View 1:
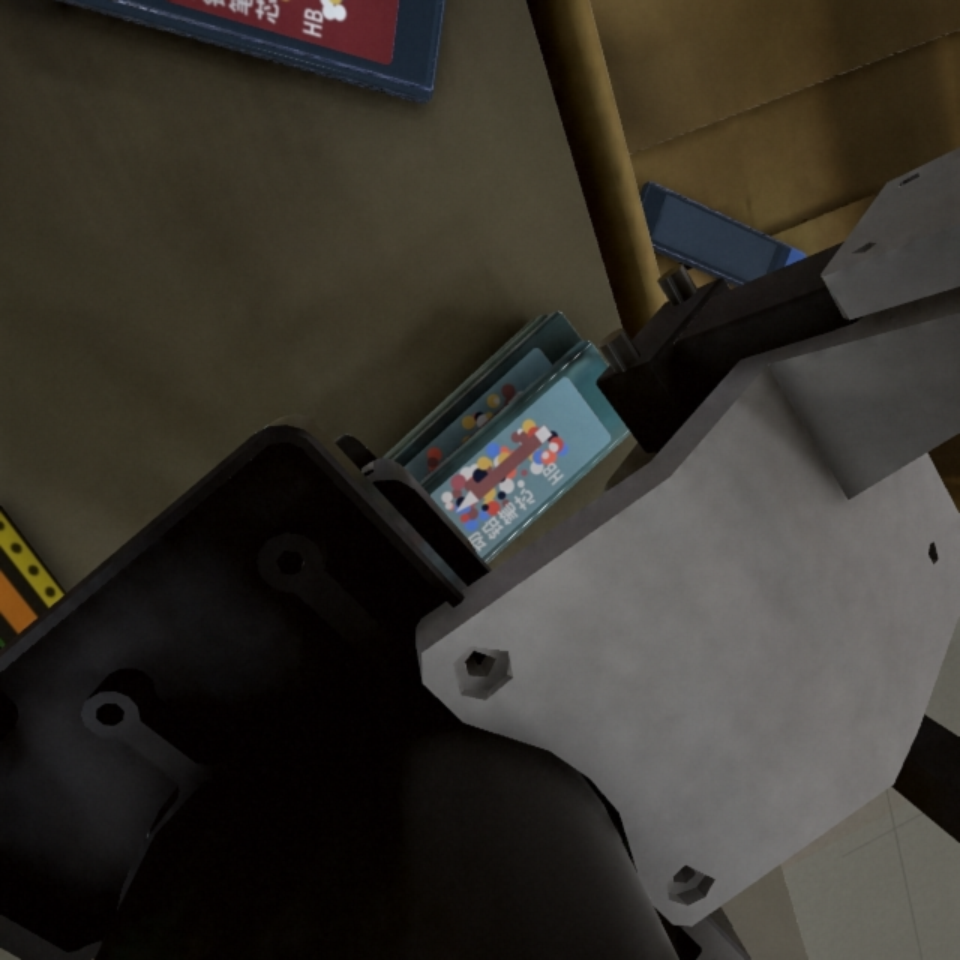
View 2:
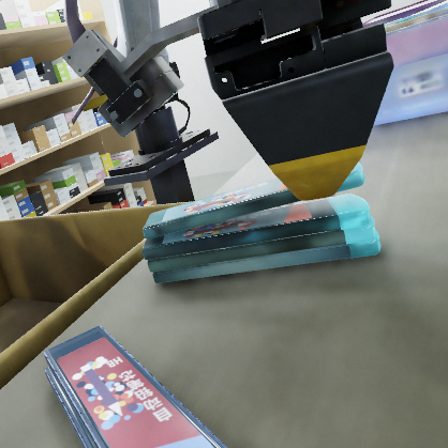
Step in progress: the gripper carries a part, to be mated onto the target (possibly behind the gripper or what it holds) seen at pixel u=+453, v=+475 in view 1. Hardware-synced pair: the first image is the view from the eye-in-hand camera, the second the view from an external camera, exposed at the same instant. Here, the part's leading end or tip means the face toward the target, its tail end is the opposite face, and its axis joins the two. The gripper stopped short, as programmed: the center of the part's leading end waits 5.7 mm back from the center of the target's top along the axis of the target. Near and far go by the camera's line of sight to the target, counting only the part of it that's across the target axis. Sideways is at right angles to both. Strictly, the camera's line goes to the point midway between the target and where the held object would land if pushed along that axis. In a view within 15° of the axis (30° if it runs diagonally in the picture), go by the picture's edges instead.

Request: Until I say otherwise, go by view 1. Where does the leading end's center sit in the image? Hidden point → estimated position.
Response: (468, 504)

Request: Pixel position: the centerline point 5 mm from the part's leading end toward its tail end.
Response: (472, 507)

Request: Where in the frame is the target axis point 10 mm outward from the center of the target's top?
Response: (458, 483)

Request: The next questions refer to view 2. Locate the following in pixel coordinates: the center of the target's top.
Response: (242, 222)

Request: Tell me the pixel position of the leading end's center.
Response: (244, 207)

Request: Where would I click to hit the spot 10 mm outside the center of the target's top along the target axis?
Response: (238, 205)

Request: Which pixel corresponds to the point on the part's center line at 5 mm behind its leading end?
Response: (241, 199)

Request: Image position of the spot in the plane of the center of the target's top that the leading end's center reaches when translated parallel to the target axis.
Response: (246, 216)

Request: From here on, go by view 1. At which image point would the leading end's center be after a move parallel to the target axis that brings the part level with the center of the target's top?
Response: (465, 499)

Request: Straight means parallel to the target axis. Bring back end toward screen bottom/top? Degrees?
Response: Toward screen bottom, 3.3°

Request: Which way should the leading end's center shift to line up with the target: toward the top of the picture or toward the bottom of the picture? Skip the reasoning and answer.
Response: Up

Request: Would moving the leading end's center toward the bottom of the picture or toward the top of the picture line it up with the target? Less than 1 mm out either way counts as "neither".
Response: Up

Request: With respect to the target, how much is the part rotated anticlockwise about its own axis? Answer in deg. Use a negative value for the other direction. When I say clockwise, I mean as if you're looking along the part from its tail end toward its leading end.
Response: -1.9

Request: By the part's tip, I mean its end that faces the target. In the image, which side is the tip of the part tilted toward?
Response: Left

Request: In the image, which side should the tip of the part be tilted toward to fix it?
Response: Right

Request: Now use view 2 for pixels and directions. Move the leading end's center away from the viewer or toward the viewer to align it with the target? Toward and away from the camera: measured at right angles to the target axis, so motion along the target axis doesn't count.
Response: Toward
